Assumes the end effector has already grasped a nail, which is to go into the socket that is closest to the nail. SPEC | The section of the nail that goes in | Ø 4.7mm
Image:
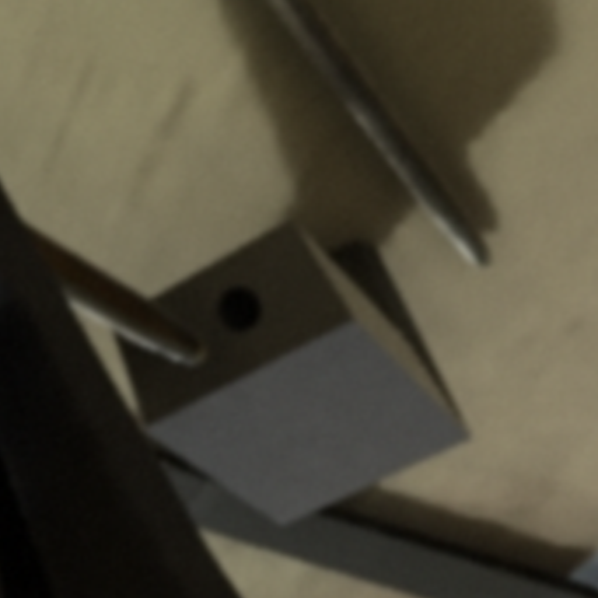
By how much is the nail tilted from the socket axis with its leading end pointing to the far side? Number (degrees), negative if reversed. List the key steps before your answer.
Leading end at (192,349)
20 mm back along its center line: (105,297)
If it were straight, that would be at (102,275)
The difference has a component of 14.7 px to the near side
At about 7.83 px/mm, that's 14.7 / 7.83 = 1.9 mm
Its back end leans asin(1.9 / 20) = 5° that way, so its leading end points to the far side
Answer: 5
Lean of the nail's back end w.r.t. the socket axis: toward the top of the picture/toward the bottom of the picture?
Down
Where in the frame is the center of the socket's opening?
(239,308)
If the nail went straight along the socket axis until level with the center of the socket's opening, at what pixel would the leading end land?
(196,352)
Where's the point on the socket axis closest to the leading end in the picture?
(235,305)
